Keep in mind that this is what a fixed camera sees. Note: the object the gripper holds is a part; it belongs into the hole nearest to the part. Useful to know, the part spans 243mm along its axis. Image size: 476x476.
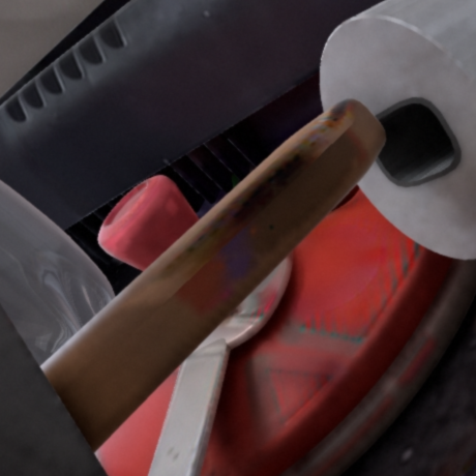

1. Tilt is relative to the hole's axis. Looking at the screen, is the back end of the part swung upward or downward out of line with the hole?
downward

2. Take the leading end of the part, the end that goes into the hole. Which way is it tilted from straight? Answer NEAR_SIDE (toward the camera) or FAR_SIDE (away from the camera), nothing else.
FAR_SIDE

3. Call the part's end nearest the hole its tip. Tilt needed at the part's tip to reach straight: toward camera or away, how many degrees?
Toward, 6°

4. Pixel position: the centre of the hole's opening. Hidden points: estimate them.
[409, 144]

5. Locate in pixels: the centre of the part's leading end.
[356, 125]

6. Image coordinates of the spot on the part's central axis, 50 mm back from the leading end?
[197, 283]

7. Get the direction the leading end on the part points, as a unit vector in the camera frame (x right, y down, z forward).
[0.54, -0.58, 0.61]

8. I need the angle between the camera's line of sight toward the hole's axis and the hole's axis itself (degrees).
56 degrees

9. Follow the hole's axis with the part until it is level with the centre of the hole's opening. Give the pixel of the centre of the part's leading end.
[386, 107]
